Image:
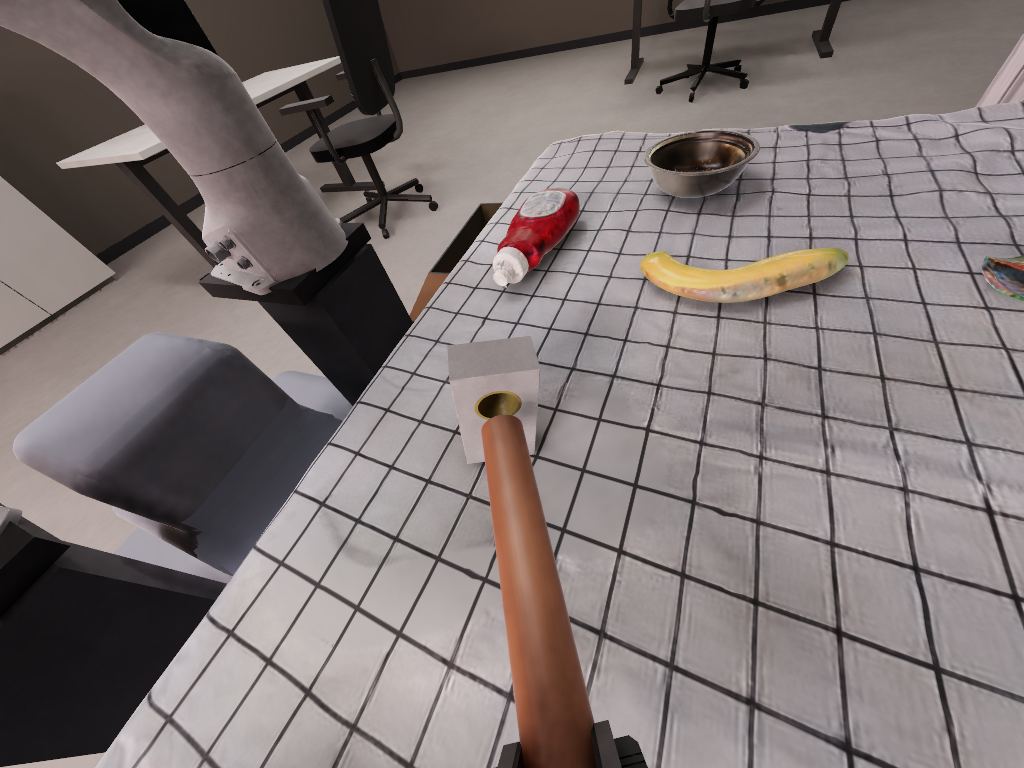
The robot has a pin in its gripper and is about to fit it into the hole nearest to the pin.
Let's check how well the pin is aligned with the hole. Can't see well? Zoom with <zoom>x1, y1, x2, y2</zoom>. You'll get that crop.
<zoom>370, 330, 640, 600</zoom>
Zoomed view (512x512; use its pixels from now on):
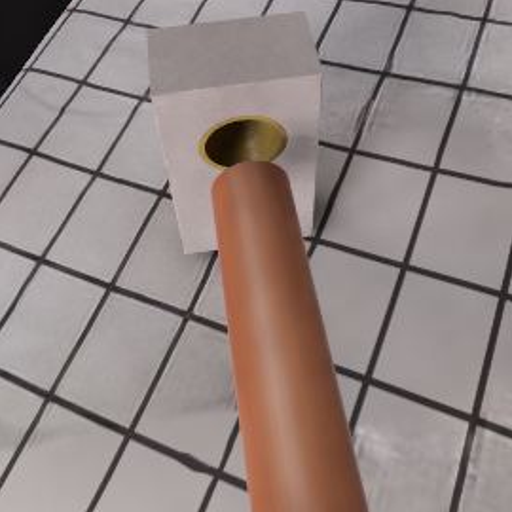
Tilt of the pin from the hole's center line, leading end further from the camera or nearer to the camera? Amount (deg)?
further, 7.5°
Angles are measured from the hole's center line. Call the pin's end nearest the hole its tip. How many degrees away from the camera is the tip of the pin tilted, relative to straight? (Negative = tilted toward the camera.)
7.5°
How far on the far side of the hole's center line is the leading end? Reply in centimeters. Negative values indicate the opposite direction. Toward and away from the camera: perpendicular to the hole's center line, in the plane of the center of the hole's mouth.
0.0
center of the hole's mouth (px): (243, 144)
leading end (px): (249, 186)
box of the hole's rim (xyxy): [204, 119, 281, 167]
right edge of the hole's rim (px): (281, 138)
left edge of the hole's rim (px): (204, 151)
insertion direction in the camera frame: [-0.16, -0.75, 0.65]
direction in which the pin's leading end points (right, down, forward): [-0.16, -0.65, 0.74]
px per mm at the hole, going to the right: 2.9
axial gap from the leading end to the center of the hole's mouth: 1.7 cm
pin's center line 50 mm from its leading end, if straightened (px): (274, 333)
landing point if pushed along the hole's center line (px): (242, 144)
